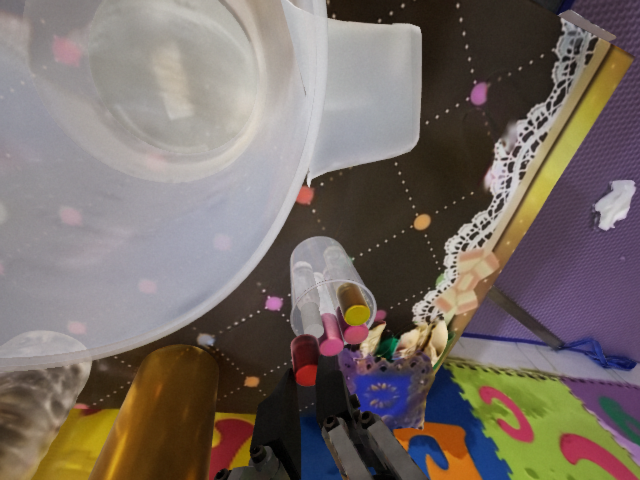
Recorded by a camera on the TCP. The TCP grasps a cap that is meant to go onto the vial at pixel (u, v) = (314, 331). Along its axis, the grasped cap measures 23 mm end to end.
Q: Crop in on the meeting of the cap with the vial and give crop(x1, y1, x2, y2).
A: crop(260, 310, 360, 410)
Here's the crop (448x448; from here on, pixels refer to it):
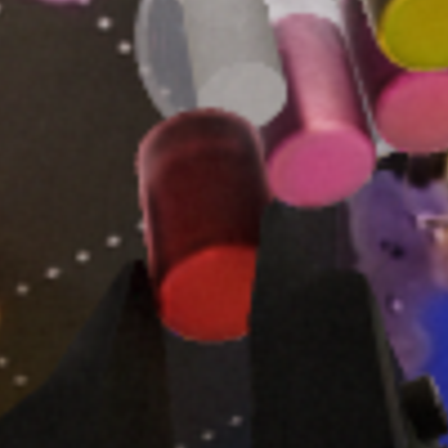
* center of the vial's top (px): (242, 97)
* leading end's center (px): (199, 154)
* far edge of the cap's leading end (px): (207, 197)
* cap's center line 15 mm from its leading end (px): (215, 243)
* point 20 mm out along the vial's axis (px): (264, 211)
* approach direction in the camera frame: [-0.16, -0.47, 0.87]
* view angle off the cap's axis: 47°
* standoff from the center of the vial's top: 6.4 mm
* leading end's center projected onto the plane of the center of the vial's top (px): (193, 119)
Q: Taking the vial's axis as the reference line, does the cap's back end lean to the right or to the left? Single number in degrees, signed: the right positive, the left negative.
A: 1
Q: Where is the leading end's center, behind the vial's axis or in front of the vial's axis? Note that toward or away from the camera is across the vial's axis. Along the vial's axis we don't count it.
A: behind
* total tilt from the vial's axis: 1°
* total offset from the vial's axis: 7.4 mm
